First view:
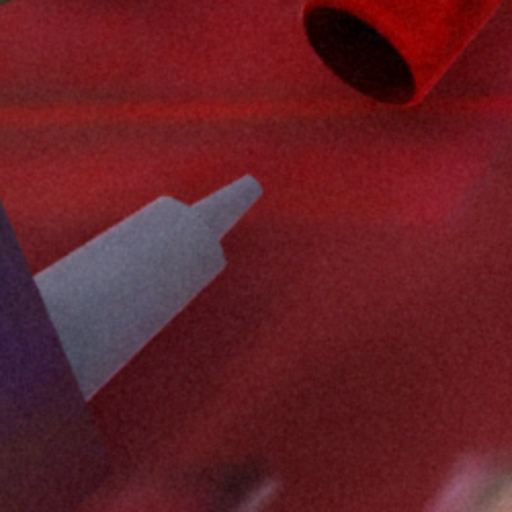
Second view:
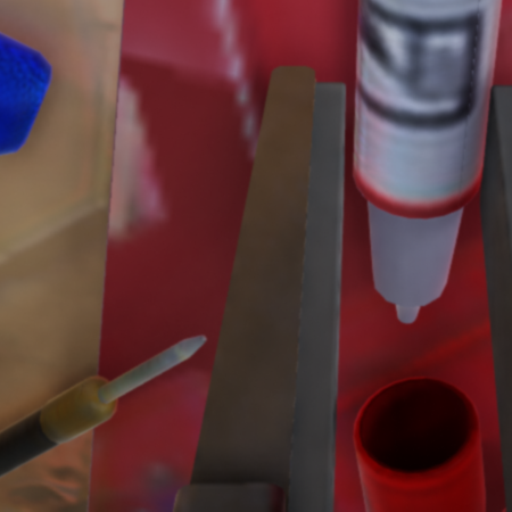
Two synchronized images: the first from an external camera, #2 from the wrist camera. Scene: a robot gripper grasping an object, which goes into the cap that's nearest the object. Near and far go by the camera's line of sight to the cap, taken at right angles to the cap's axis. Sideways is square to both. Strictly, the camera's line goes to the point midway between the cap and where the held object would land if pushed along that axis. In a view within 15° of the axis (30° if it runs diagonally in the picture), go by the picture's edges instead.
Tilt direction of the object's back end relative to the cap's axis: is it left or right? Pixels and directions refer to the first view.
Left
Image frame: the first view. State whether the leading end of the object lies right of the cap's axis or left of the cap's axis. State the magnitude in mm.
Right, 1.3 mm
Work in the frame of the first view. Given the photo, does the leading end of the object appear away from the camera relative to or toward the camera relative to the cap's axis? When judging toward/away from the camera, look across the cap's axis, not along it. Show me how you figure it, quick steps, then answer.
The first view: leading end at (254, 184), cap at (359, 56)
The second view: leading end at (406, 315), cap at (416, 424)
Let g be the gap along the axis, d the offset away from the first view's camera, and s the offset to the right in the first view
s ≈ 1.3 mm
In the first view it looks 15.5 mm out along the axis: 0.9 g + 0.43 d = 15.5
In the second view it looks 0.4 mm across the axis (right is positive): 0.56 d - 0.83 s = 0.4
Solving: g = 16.0 mm, d = 2.6 mm
So: Away
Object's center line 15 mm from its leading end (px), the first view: (108, 296)
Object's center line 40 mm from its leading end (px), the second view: (429, 64)
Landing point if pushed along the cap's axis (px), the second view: (417, 405)
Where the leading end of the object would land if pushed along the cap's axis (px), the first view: (361, 72)
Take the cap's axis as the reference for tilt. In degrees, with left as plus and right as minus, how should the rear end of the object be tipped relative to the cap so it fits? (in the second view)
+8°
